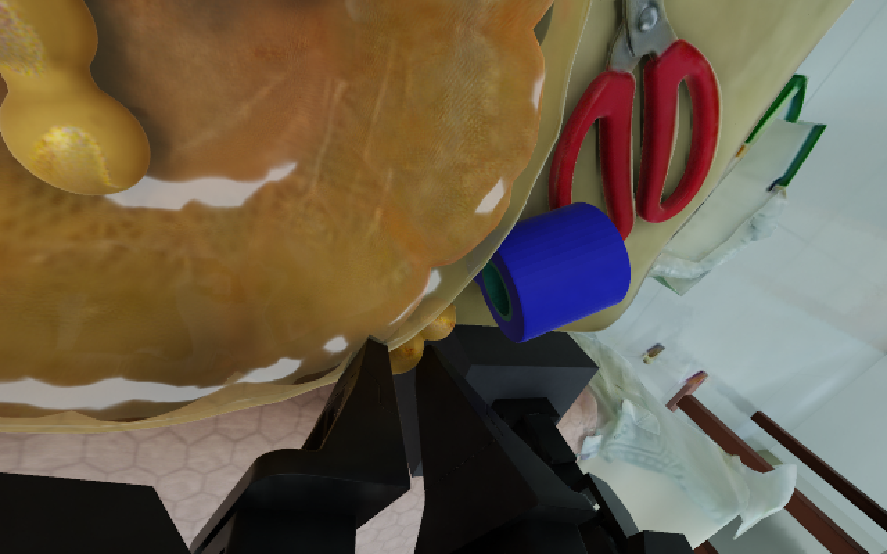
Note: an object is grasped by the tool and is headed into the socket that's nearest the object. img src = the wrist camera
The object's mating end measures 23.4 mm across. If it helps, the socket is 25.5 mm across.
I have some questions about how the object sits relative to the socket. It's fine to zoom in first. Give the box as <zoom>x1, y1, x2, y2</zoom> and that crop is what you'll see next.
<zoom>440, 220, 580, 360</zoom>
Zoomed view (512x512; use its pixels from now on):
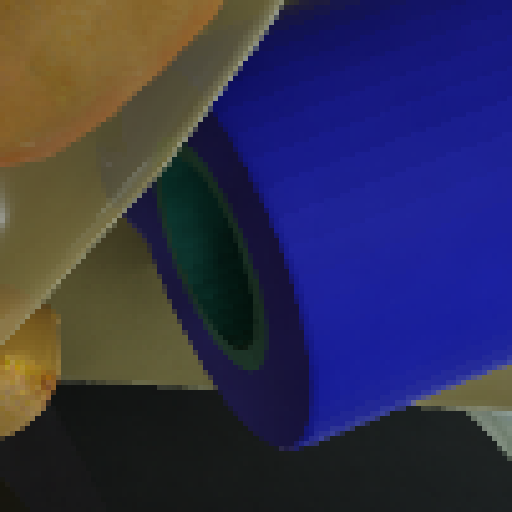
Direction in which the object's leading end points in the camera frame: [0.84, -0.52, 0.11]
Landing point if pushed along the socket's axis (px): (214, 253)
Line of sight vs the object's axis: 85°
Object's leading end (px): (54, 312)
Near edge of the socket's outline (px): (237, 242)
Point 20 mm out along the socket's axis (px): (58, 308)
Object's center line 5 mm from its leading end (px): (18, 335)
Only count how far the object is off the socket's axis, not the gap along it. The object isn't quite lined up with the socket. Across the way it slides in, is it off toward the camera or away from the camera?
toward
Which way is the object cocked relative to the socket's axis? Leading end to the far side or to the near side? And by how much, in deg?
Near side, 4°
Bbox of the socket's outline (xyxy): [162, 157, 255, 349]
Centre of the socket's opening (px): (206, 253)
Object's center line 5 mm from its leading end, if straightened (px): (15, 327)
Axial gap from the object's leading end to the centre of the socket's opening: 21 mm
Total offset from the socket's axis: 3 mm
